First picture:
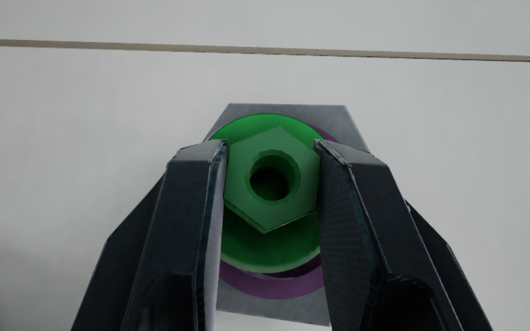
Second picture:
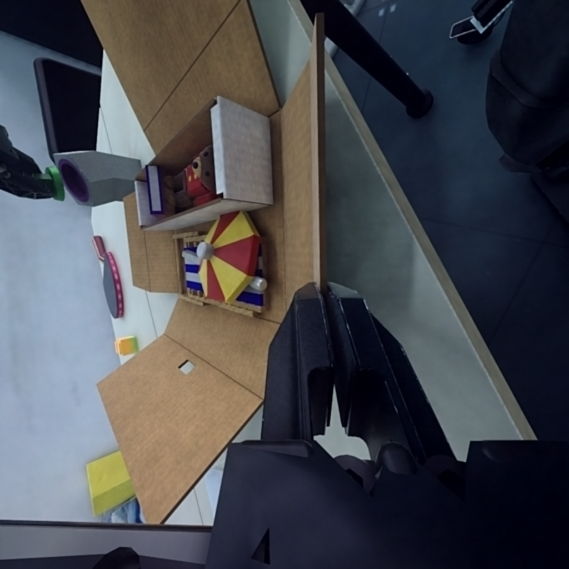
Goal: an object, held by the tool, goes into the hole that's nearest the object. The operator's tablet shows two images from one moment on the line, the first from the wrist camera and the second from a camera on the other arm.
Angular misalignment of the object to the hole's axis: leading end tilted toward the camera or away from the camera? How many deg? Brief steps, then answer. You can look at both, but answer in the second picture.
If it were straight, the object would be seen about 68° from end-on
It's seen about 76° from end-on
Its rear end leans 76 - 68 = 8° away from the camera, so its leading end points toward the camera
Answer: 8° toward

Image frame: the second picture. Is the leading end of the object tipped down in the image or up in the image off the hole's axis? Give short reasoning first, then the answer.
Leading end at (58, 184)
10 mm back along its center line: (48, 183)
If it were straight, that would be at (49, 185)
The difference has a component of 2.5 px up in the image
At about 0.99 px/mm, that's 2.5 / 0.99 = 2.5 mm
Its rear end leans asin(2.5 / 10) = 14° that way, so its leading end points down in the image
Answer: Down

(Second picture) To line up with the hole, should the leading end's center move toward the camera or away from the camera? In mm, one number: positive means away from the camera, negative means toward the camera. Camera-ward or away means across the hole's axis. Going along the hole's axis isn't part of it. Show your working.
The second picture: leading end at (58, 184), hole at (73, 181)
The first picture: leading end at (266, 191), hole at (275, 205)
Let g be the gap along the axis, d the offset away from the second picture's camera, and s the offset downward in the second picture
s ≈ -0.1 mm
In the second picture it looks 16.2 mm out along the axis: 0.91 g + 0.41 d = 16.2
In the first picture it looks -2.5 mm across the axis (down is positive): -1.0 d - 0.03 s = -2.5
Solving: g = 16.7 mm, d = 2.5 mm
Answer: -2.5
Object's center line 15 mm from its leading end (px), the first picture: (270, 182)
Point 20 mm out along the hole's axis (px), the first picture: (258, 197)
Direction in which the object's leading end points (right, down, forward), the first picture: [-0.06, 0.19, 0.98]
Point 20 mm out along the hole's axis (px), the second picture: (56, 184)
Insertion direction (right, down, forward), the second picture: [0.45, -0.50, 0.74]
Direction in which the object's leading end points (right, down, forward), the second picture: [0.59, -0.25, 0.77]
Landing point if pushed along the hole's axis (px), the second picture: (72, 181)
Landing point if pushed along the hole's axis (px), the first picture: (279, 198)
